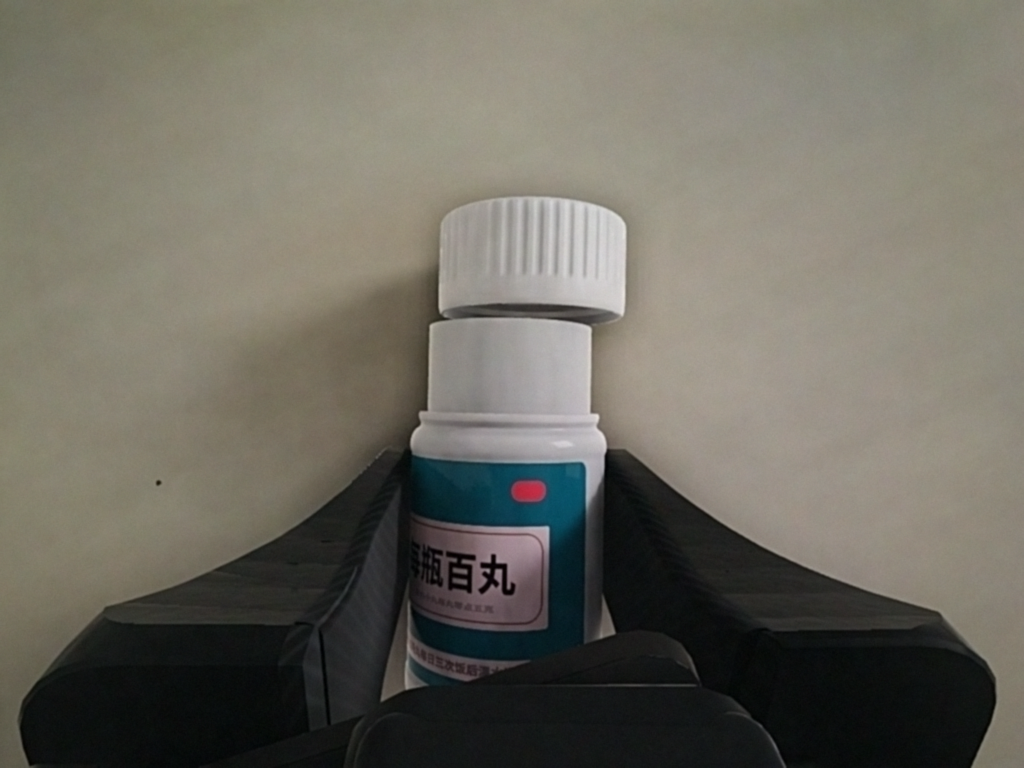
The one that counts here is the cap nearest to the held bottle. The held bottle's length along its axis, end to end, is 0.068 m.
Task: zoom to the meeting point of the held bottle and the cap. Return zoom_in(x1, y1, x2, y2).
zoom_in(290, 200, 830, 740)
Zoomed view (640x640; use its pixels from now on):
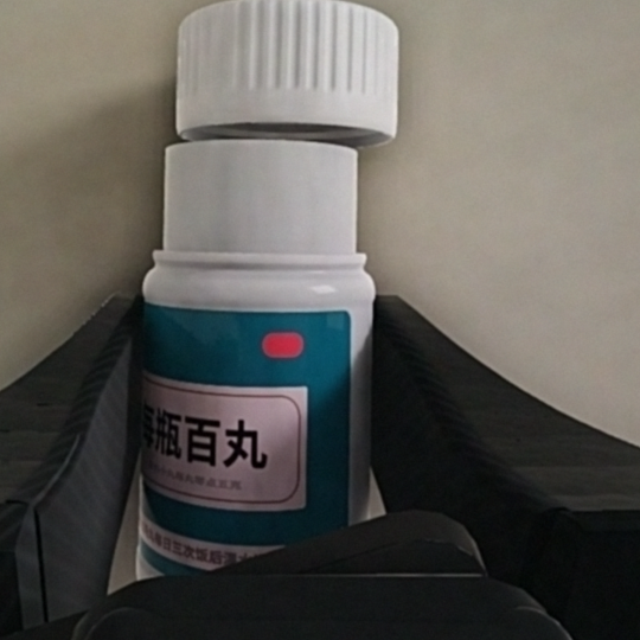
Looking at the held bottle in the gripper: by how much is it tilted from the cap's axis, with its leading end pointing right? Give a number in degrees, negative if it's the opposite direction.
-0.3
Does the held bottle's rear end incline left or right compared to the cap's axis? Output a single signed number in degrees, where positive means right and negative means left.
+0.3
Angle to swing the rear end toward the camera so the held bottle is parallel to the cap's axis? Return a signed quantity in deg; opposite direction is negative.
-0.5
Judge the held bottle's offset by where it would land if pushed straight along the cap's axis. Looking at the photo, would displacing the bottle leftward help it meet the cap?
No
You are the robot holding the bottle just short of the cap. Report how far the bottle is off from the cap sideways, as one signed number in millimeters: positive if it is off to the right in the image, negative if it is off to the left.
-4 mm
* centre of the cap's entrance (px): (285, 137)
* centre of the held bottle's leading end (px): (261, 152)
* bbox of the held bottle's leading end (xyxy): [165, 139, 356, 162]
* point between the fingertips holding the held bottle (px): (256, 343)
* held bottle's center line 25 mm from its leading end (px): (258, 309)
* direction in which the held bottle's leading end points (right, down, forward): [0.02, -1.00, 0.03]
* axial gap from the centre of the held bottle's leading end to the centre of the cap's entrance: 3 mm
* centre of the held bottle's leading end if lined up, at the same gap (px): (285, 154)
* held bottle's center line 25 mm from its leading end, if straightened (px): (257, 308)
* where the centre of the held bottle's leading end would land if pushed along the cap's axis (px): (261, 135)
